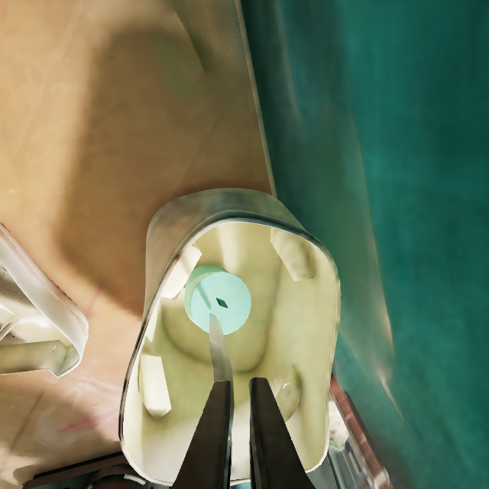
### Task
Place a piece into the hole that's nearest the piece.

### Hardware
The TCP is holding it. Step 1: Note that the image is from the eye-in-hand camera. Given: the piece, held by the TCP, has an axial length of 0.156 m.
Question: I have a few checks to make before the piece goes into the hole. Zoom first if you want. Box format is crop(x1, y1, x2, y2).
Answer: crop(150, 260, 250, 360)
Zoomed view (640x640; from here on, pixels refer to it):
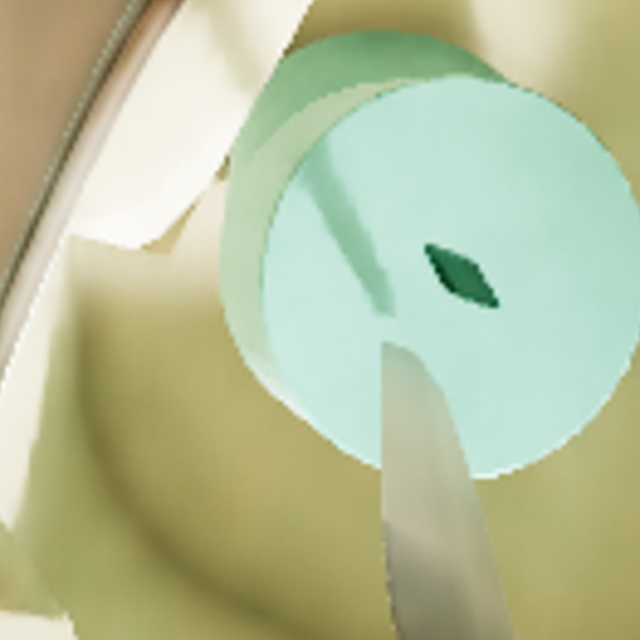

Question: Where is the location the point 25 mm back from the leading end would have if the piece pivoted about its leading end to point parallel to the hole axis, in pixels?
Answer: x=467, y=387

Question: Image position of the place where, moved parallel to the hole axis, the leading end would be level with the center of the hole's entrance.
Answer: x=403, y=356

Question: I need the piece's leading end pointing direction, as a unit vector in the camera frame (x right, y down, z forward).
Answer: [-0.12, 0.06, 0.99]

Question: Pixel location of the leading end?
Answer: x=410, y=359

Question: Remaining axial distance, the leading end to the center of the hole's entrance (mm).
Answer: Can't tell exactly from nearly end-on: about 0 to 20 mm. A look from the side would help.

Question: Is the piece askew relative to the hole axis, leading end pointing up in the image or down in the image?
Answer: Up

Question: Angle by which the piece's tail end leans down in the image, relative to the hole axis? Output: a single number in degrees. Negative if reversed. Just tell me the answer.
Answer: 3

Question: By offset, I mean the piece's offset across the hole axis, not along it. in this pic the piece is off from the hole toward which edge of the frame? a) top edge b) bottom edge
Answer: b

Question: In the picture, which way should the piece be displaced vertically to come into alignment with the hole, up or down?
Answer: Up

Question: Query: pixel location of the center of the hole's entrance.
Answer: x=461, y=276

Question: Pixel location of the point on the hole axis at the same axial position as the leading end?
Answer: x=468, y=278

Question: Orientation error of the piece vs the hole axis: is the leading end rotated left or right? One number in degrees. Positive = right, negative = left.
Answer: 12
